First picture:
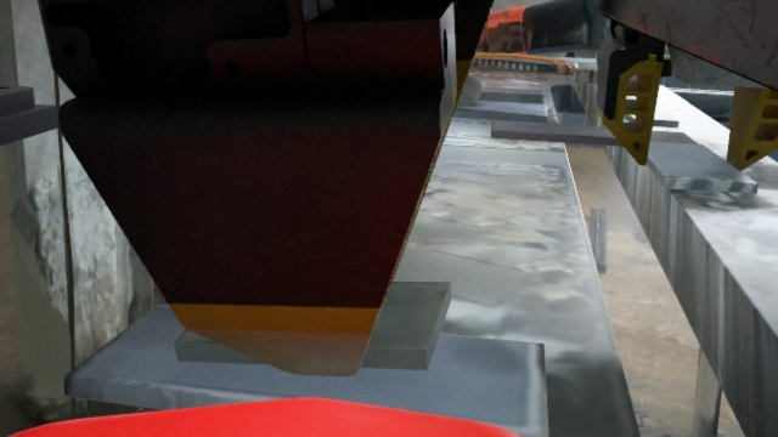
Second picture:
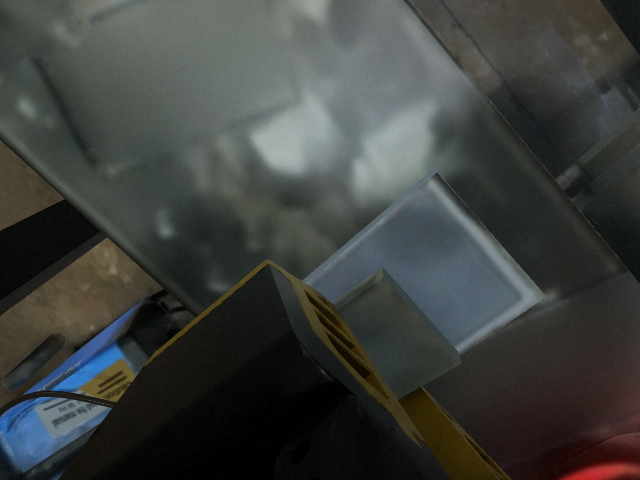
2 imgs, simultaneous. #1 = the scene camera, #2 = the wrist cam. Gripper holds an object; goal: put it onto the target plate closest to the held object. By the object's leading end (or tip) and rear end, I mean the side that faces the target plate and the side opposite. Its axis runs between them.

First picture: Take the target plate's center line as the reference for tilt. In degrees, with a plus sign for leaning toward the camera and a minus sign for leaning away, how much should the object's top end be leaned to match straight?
-3.8°
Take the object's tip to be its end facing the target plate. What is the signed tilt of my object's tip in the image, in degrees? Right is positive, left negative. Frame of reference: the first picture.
7.2°
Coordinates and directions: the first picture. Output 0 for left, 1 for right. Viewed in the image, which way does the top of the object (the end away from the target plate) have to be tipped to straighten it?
1
